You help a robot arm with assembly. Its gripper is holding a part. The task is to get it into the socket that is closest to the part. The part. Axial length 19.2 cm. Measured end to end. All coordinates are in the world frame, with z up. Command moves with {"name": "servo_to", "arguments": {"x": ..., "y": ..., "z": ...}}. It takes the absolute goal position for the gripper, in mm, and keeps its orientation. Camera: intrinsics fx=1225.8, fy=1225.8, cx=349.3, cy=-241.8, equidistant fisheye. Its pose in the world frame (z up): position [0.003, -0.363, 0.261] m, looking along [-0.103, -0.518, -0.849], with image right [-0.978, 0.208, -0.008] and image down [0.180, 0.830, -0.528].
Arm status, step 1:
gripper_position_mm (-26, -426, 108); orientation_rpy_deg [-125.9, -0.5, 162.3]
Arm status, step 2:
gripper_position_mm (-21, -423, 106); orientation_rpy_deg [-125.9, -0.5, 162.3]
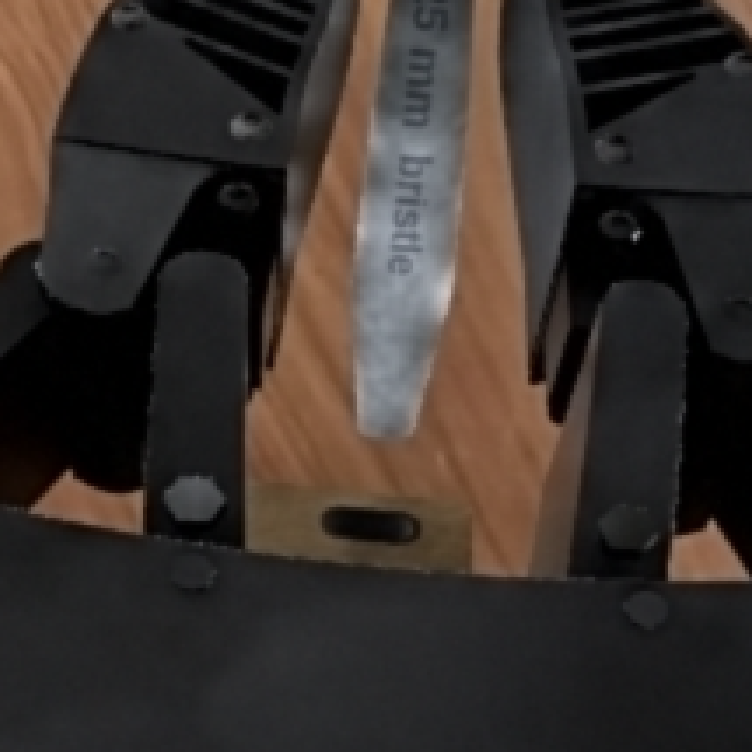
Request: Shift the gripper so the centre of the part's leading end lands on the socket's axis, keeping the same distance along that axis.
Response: {"name": "servo_to", "arguments": {"x": -21, "y": -423, "z": 106}}
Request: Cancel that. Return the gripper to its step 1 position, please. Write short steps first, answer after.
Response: Now at (-21, -423, 106)
Move by (-5, -3, 2)
x: -21 - 5 = -26
y: -423 - 3 = -426
z: 106 + 2 = 108
Final answer: {"name": "servo_to", "arguments": {"x": -26, "y": -426, "z": 108}}
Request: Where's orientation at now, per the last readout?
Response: [-125.9, -0.5, 162.3]
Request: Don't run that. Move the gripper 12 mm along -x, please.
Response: {"name": "servo_to", "arguments": {"x": -33, "y": -423, "z": 106}}
